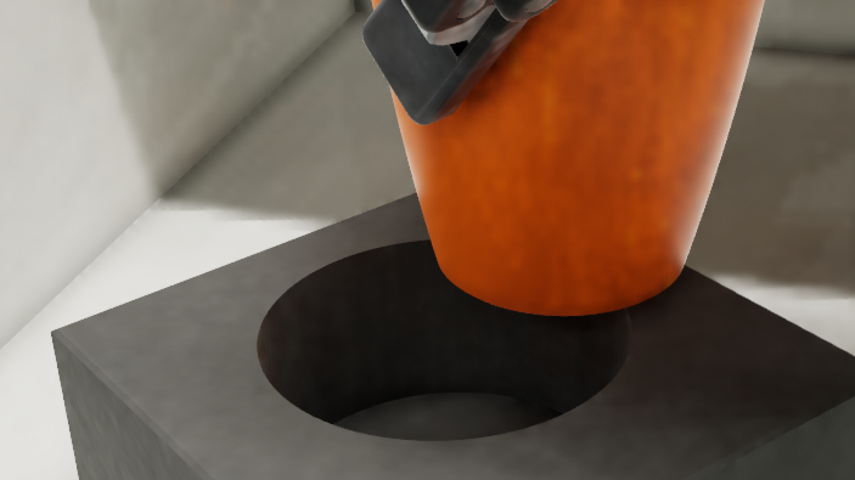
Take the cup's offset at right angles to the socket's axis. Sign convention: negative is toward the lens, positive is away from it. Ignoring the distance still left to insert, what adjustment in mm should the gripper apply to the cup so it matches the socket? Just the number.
-23.6
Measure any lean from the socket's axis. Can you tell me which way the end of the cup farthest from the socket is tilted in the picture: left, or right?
Right
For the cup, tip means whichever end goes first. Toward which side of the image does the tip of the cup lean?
Left
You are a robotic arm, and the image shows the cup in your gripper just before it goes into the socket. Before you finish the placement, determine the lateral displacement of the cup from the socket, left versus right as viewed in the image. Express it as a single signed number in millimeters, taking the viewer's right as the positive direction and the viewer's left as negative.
+23.5 mm
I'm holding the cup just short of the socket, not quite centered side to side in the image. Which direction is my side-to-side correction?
Leftward.
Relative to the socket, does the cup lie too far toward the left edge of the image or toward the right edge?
It lies too far toward the right edge.
